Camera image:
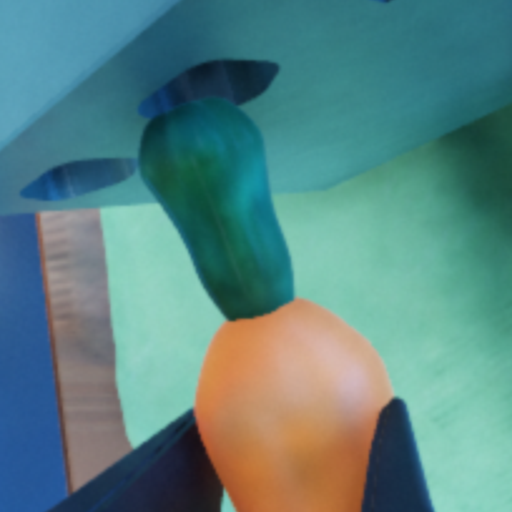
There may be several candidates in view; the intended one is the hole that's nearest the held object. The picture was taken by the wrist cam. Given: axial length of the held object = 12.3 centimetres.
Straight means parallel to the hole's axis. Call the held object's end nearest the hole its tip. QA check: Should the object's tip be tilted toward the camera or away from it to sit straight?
The tip should be tilted 12.0° away from the camera.

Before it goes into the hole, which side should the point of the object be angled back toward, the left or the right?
It should be angled back toward the right.

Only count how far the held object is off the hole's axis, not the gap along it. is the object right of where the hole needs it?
no

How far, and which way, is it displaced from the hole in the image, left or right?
4 mm left

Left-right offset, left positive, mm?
4 mm

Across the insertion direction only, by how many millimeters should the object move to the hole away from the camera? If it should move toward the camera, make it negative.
+3 mm

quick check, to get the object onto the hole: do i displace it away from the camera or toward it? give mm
away from the camera, 3 mm
